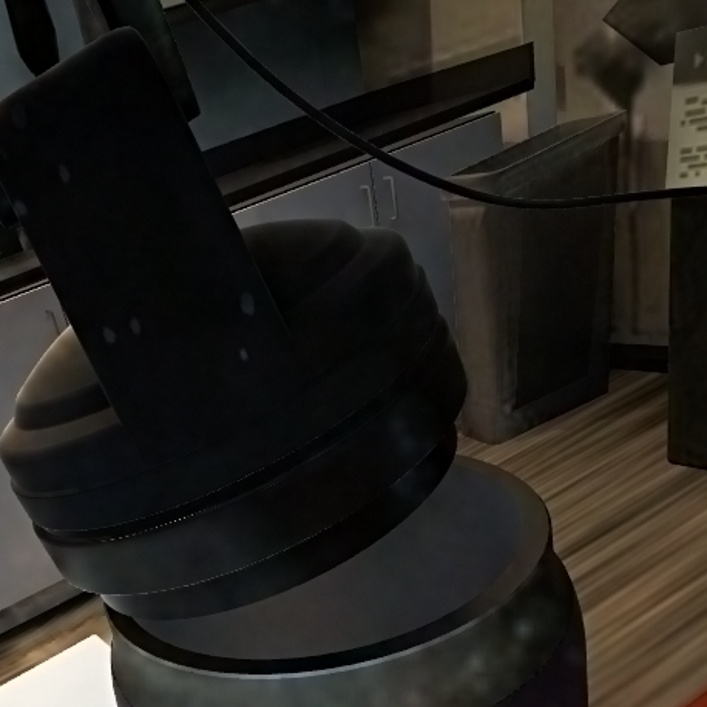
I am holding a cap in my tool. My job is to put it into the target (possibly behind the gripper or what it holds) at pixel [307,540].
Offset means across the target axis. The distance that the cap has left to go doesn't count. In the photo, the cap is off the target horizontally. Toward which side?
The left side
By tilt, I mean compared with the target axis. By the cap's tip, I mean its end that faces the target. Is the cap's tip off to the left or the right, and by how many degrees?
The right, 12°
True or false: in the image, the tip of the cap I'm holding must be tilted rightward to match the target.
False
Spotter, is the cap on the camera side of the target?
No
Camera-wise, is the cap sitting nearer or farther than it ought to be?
farther
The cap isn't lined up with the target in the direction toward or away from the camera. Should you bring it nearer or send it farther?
Nearer
